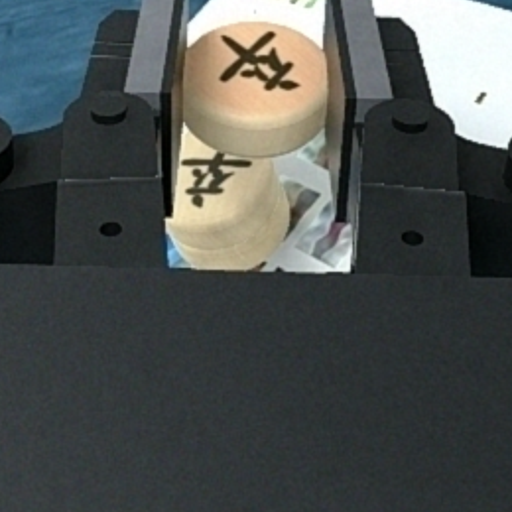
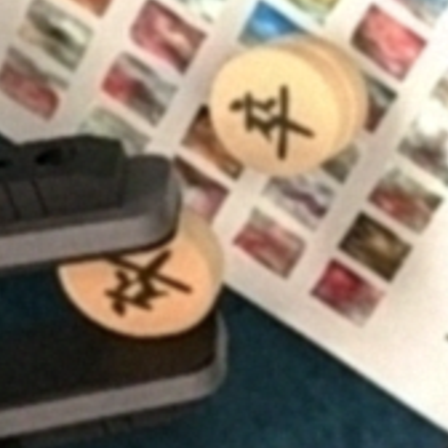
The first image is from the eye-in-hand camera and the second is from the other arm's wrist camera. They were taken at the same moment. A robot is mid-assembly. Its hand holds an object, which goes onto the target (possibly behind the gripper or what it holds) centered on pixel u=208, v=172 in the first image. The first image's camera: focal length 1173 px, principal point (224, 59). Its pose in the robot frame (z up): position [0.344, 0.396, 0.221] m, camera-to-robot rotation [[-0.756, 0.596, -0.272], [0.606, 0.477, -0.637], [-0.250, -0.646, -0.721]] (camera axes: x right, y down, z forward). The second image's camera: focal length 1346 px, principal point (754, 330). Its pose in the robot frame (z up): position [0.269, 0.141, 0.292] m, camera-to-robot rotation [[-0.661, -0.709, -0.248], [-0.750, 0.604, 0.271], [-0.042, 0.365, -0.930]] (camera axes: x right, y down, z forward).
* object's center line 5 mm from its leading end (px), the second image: (143, 265)
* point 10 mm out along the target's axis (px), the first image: (194, 142)
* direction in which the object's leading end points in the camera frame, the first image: [-0.01, 0.75, 0.66]
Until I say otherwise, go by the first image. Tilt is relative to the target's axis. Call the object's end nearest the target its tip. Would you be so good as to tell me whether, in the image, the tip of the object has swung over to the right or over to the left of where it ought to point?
It has swung 16° over to the left.
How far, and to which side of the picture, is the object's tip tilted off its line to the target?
16° to the left
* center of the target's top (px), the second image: (271, 115)
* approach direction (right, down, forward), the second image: [0.04, -0.37, 0.93]
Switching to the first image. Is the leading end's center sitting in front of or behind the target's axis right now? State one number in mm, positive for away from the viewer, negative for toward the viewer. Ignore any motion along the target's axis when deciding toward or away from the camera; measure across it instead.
-17
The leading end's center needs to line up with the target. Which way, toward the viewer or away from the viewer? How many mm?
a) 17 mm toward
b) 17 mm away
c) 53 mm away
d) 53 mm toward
b
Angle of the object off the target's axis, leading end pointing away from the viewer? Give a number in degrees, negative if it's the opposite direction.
-2
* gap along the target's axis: 32 mm
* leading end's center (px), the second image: (151, 249)
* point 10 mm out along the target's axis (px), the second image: (251, 126)
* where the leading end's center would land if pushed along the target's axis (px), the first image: (292, 212)
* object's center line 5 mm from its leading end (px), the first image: (254, 87)
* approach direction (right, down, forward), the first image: [0.25, 0.65, 0.72]
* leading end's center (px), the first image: (253, 108)
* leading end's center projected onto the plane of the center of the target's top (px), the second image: (225, 200)
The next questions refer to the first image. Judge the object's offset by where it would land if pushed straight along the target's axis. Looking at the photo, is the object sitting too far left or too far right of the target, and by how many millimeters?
Too far right, 12 mm
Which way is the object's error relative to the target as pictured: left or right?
Right
